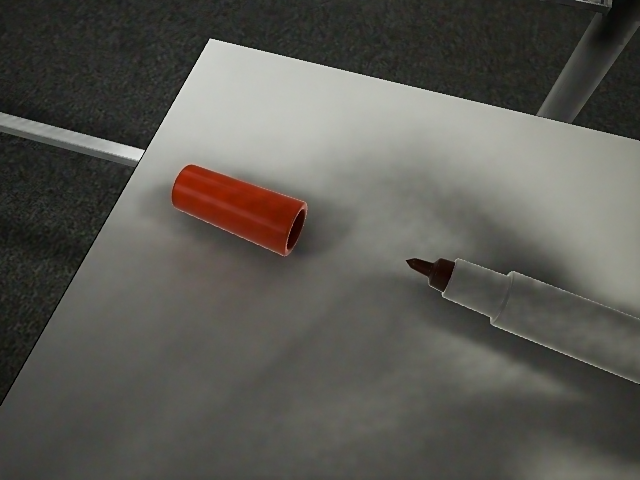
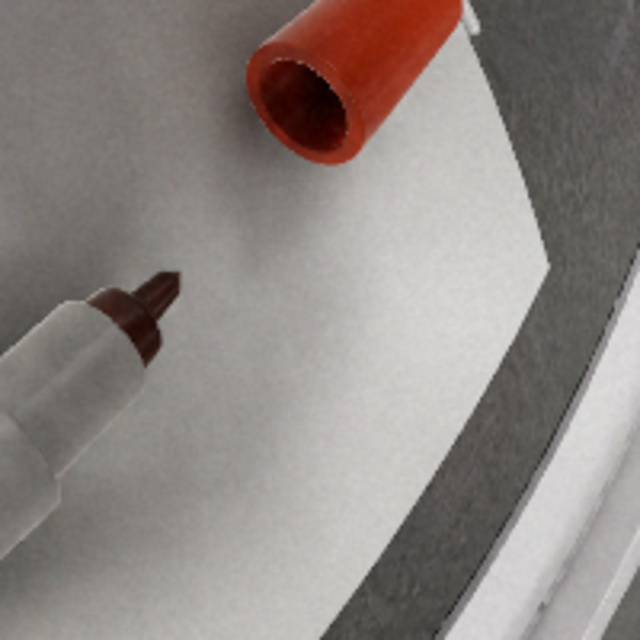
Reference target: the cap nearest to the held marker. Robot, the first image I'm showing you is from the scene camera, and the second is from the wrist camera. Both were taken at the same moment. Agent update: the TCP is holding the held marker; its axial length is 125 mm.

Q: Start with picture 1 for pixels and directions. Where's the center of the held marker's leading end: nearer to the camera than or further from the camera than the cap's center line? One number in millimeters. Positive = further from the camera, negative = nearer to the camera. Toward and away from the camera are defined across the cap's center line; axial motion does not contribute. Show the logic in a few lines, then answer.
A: Picture 1: leading end at [405, 260], cap at [296, 229]
Picture 2: leading end at [181, 270], cap at [301, 107]
Let g be the gap along the axis, d the offset away from picture 1's camera, and s the offset downward in picture 1
s ≈ -2.9 mm
In picture 1 it looks 30.0 mm out along the axis: 0.98 g + 0.21 d = 30.0
In picture 2 it looks 20.5 mm out along the axis: 0.72 g + 0.69 d - 0.03 s = 20.5
Solving: g = 31.3 mm, d = -3.0 mm
Final answer: -3.0
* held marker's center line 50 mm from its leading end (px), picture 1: [594, 333]
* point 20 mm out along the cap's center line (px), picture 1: [362, 255]
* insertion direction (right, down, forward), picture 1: [-0.92, -0.36, 0.16]
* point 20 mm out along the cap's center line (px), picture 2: [210, 197]
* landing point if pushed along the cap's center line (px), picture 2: [334, 115]
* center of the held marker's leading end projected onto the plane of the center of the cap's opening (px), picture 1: [297, 219]
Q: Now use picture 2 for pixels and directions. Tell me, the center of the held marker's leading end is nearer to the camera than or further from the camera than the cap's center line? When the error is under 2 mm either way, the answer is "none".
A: nearer
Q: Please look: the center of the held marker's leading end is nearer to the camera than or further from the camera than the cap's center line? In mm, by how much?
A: nearer, 3.2 mm
